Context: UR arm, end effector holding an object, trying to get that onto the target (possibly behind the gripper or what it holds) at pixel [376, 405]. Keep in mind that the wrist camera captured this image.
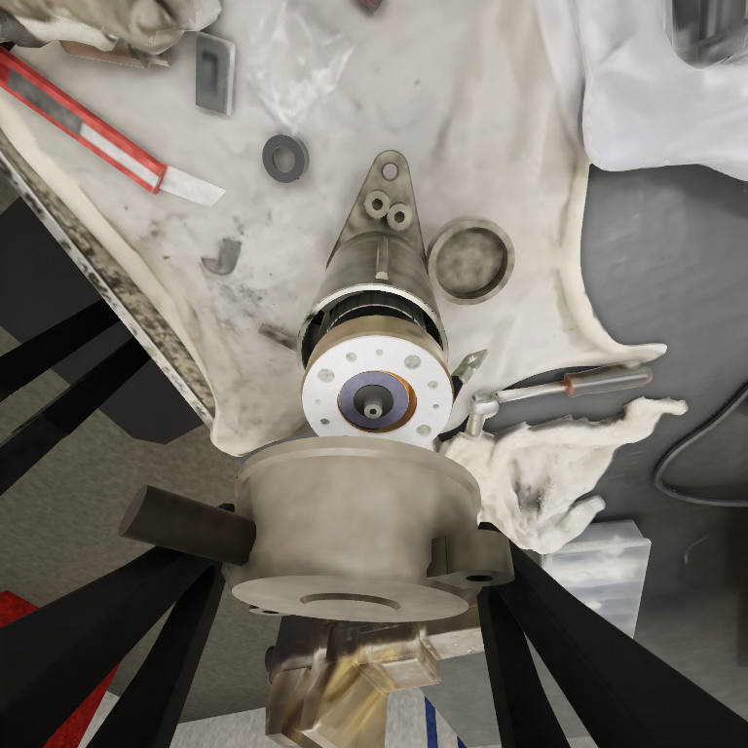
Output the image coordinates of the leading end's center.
(358, 497)

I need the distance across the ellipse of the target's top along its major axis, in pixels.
151 px

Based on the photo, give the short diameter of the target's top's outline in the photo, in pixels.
122 px

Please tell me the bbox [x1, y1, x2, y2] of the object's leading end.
[238, 435, 479, 535]

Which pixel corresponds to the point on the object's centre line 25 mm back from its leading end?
(351, 594)

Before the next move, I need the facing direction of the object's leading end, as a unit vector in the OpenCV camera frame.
[0.05, -0.77, 0.64]

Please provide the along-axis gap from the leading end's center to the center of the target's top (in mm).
31.3 mm

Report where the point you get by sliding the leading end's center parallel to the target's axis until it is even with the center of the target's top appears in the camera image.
(364, 428)

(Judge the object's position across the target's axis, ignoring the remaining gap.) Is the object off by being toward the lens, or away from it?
Away from the lens, 10.4 mm.

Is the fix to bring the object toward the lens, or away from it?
Toward the lens, 10.4 mm.

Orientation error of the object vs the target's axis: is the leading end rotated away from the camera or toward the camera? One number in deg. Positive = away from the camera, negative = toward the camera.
-18

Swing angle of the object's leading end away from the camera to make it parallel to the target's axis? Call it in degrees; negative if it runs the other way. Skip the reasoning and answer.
18
